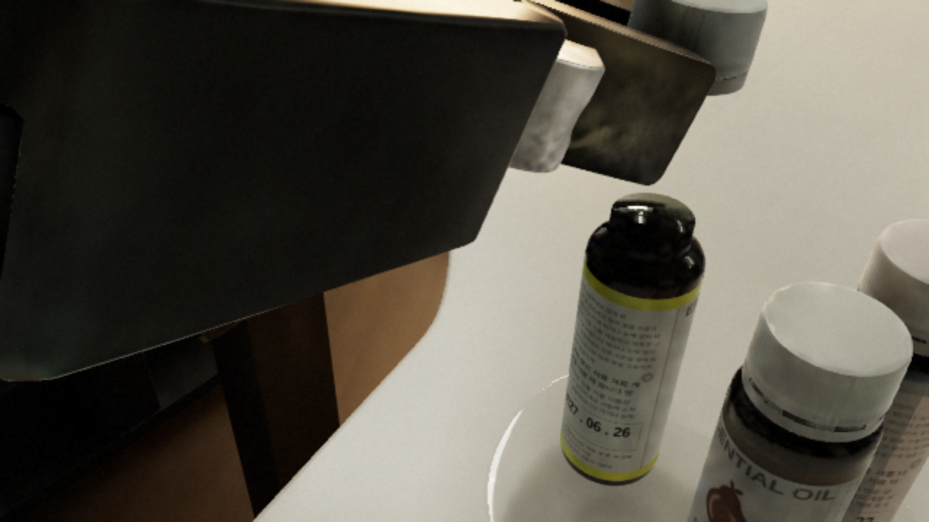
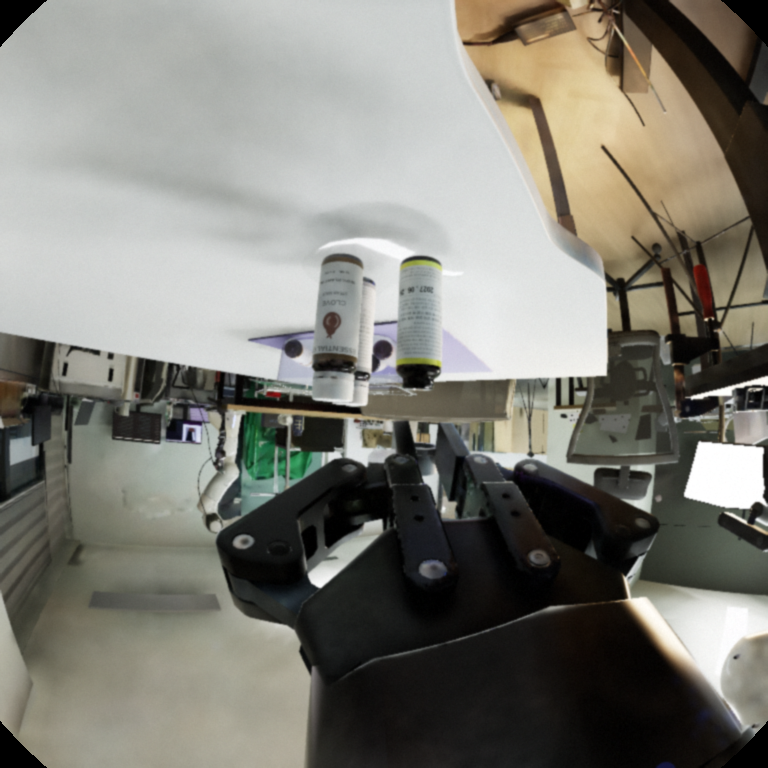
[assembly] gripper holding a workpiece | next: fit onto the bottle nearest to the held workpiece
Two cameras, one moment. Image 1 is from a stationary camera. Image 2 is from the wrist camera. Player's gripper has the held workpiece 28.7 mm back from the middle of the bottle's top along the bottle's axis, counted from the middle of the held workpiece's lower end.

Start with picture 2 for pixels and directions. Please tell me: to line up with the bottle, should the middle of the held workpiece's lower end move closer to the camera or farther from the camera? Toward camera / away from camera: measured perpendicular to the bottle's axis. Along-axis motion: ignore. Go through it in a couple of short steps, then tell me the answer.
Picture 2: leading end at [418, 445], bottle at [417, 389]
Picture 1: leading end at [681, 70], bottle at [652, 215]
Let g be the gap along the axis, d the offset away from picture 2's camera, and s the offset to the right in picture 2
s ≈ 1.7 mm
In picture 2 it looks 28.8 mm out along the axis: 0.99 g + 0.1 d = 28.8
In picture 1 it looks 0.0 mm across the axis (right is positive): 0.7 d - 0.72 s = 0.0
Solving: g = 28.9 mm, d = 1.7 mm
Answer: closer
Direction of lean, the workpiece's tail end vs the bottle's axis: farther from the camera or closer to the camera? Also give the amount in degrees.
6° farther
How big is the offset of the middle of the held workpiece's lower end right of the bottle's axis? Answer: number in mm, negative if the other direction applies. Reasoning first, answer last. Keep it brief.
Leading end at [418, 445], bottle at [417, 389]
Gap along the axis ≈ 28.7 mm
Pushed straight on, it lands at [421, 389]
Its miss has a component of 3.3 px right
Scale that way ≈ 1.95 px/mm
Offset = 3.3 / 1.95 = 1.7 mm
Answer: 1.7
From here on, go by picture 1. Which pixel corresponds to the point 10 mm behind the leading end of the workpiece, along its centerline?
[697, 12]
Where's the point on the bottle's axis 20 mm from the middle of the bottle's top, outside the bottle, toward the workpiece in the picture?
[670, 122]
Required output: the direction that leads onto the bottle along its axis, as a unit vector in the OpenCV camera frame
[-0.02, 0.79, 0.61]
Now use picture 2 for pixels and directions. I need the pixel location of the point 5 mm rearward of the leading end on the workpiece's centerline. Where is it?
[418, 454]
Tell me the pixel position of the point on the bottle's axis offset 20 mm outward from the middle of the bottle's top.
[416, 428]
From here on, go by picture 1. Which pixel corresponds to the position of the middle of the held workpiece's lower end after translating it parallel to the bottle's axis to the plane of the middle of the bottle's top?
[654, 208]
